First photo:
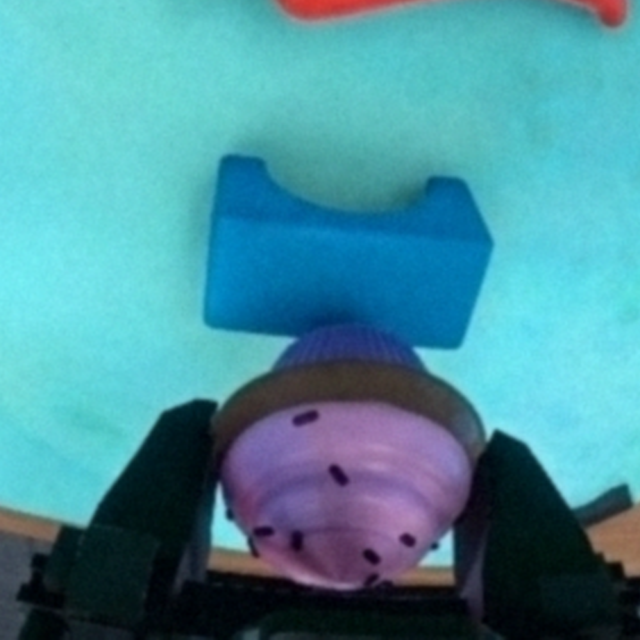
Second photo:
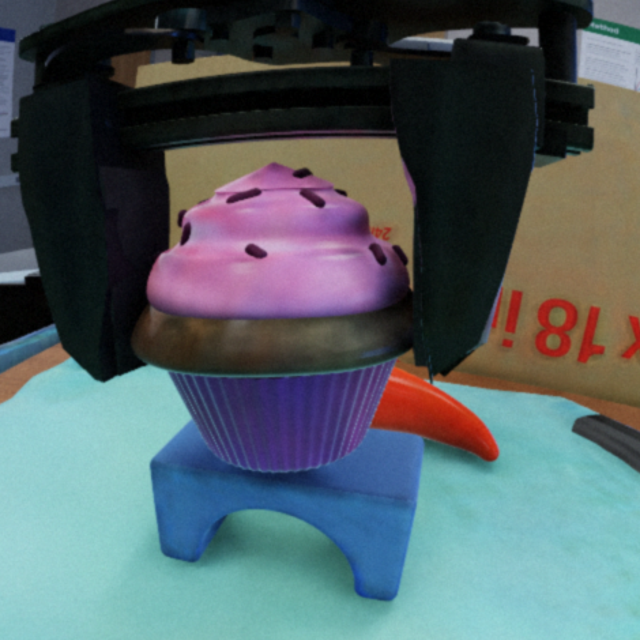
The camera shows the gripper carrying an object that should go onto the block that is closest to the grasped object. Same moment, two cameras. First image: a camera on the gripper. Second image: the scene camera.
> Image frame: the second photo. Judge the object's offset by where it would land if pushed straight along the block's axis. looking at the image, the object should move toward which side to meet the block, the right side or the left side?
the right side

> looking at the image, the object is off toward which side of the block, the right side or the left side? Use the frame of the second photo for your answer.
the left side

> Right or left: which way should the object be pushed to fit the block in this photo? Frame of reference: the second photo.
It should be pushed to the right.

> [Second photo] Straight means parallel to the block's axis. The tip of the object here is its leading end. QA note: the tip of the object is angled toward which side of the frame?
Right

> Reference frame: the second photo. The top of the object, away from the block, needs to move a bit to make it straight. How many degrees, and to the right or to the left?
4° to the right

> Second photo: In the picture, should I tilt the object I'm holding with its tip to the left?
Yes

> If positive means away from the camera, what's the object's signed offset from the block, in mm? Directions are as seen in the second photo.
-14.6 mm

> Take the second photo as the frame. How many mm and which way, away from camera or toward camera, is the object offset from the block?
14.6 mm toward the camera.

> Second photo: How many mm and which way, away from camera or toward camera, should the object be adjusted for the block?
14.6 mm away from the camera.
